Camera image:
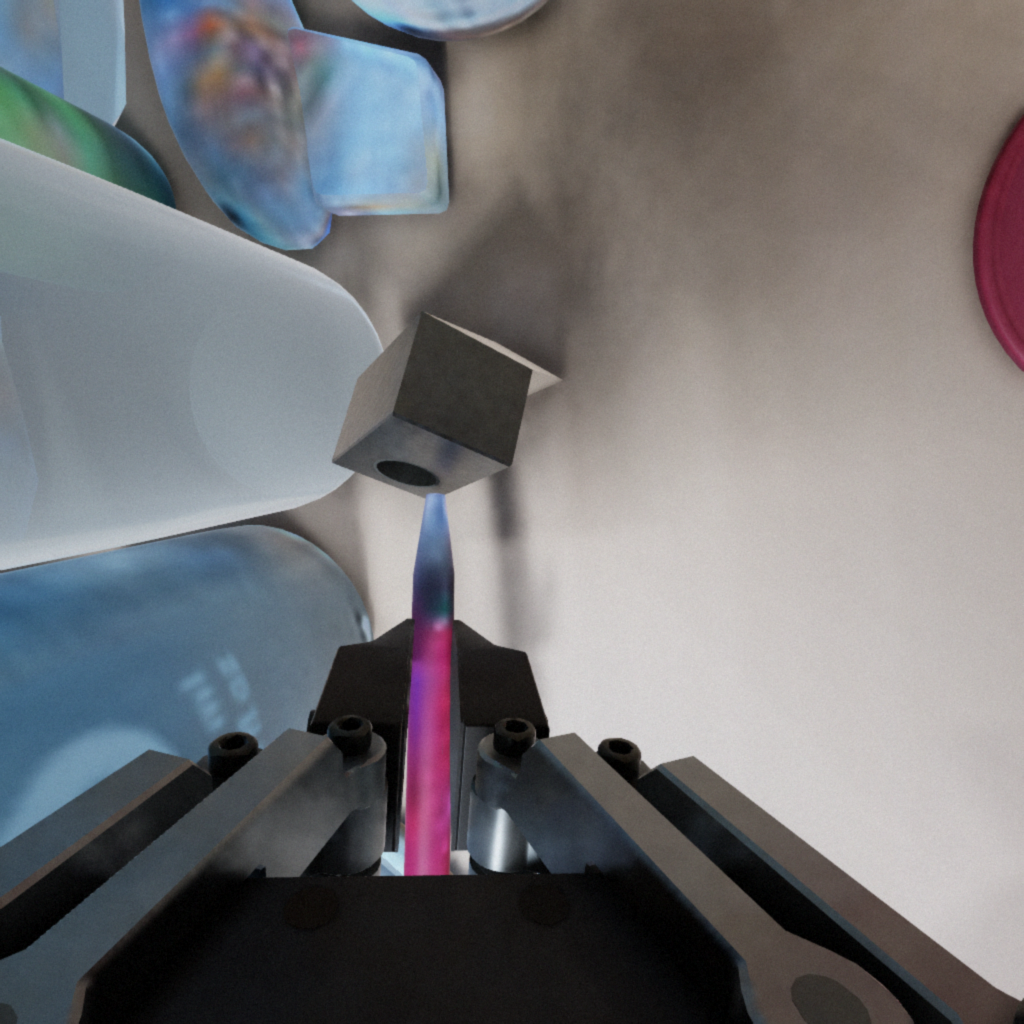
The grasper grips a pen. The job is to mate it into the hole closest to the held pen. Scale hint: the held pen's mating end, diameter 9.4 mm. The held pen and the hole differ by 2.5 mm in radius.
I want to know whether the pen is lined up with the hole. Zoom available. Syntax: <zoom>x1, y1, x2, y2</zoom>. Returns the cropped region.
<zoom>360, 420, 570, 630</zoom>
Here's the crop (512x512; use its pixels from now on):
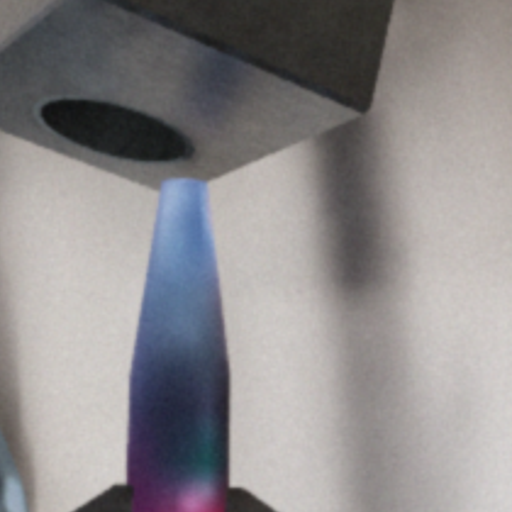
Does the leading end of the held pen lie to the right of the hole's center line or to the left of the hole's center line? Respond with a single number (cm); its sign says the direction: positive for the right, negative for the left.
0.8
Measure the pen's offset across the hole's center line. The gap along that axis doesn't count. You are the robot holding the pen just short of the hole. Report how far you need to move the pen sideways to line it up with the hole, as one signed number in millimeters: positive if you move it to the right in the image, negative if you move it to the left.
-8 mm
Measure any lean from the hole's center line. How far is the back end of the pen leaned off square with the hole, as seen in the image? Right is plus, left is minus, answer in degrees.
13.0°
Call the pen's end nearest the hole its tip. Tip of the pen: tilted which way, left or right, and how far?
13.0° to the left
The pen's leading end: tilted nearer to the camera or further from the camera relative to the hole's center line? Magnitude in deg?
Nearer, 9.5°
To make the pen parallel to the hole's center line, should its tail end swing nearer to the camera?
Yes
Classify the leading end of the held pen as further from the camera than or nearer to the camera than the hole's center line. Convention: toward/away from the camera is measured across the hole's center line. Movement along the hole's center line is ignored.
Nearer
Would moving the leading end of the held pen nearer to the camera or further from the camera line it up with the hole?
Further
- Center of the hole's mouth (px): x=113, y=131
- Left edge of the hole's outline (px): x=39, y=111
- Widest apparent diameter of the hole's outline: 151 px
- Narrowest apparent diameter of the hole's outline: 49 px
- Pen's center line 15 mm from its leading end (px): x=180, y=339
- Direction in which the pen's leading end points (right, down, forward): [0.01, -0.99, 0.12]
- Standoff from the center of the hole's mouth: 0.4 cm
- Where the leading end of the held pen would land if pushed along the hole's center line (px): x=194, y=145
